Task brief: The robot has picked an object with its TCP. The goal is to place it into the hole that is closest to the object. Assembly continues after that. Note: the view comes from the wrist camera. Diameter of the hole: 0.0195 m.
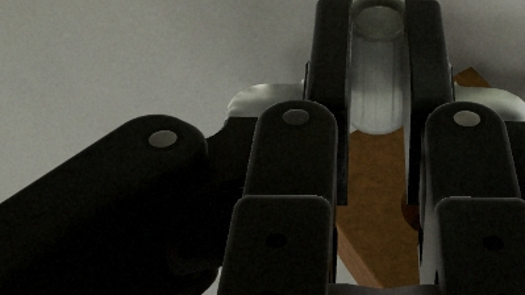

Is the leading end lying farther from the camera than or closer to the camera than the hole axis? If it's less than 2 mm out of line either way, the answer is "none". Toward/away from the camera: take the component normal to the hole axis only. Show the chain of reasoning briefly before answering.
Leading end at (377, 109), hole at (438, 203)
Gap along the axis ≈ 45.7 mm
Pushed straight in, it lands at (395, 220)
Its miss has a component of 11.6 px closer to the camera
Scale that way ≈ 3.32 px/mm
Offset = 11.6 / 3.32 = 3.5 mm
Answer: Closer

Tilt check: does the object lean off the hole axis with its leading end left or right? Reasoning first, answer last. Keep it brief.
Leading end at (377, 109)
20 mm back along its center line: (378, 45)
If it were straight, that would be at (367, 46)
The difference has a component of 11.4 px right
At about 5.02 px/mm, that's 11.4 / 5.02 = 2.3 mm
Its rear end leans asin(2.3 / 20) = 7° that way, so its leading end points left
Answer: Left
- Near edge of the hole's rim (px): (443, 236)
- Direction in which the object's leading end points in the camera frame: [-0.01, 0.65, 0.76]
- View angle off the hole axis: 33°
